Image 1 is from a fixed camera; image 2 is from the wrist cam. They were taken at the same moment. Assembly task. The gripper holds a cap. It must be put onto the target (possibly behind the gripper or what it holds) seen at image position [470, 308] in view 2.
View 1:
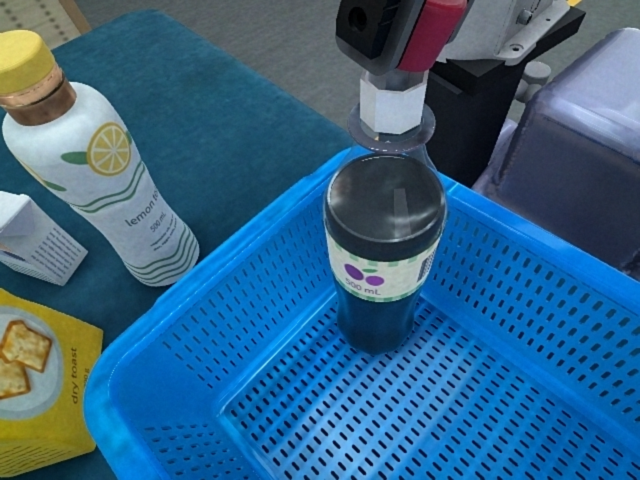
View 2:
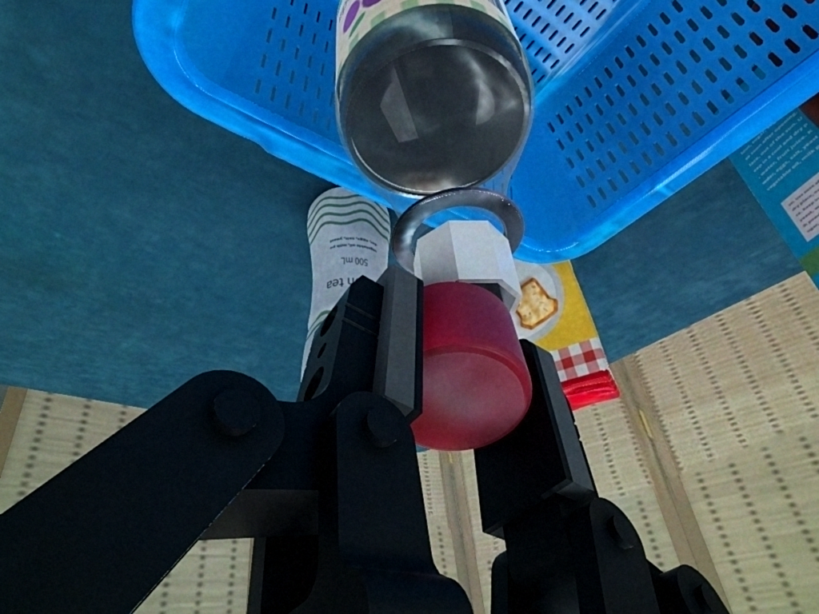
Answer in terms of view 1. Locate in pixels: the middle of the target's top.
(394, 72)
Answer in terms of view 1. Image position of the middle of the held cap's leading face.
(395, 43)
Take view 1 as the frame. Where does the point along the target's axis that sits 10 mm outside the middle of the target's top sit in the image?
(397, 45)
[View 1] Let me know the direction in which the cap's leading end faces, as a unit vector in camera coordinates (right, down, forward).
[-0.29, 0.53, 0.80]
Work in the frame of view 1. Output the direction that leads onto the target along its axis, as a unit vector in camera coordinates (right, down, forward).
[0.08, 0.54, 0.84]
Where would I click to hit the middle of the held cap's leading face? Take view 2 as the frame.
(448, 337)
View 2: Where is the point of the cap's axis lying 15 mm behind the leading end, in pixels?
(453, 383)
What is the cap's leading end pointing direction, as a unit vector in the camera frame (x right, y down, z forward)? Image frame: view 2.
[-0.01, -0.56, 0.83]
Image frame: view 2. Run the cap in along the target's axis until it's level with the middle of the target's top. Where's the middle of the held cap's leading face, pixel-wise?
(444, 312)
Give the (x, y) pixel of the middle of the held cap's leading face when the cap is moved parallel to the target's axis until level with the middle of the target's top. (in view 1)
(393, 62)
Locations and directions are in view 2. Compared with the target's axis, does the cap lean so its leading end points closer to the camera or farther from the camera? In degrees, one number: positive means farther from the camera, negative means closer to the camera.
22
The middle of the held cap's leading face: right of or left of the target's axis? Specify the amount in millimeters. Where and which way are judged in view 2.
6.0 mm left
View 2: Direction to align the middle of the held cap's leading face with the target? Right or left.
Right
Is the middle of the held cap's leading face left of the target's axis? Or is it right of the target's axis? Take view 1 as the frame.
Left
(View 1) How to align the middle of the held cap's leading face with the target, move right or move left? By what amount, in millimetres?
0.6 mm right
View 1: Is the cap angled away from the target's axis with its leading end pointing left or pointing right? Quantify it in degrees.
21° left
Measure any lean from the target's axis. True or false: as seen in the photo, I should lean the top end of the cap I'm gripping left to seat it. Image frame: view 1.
True
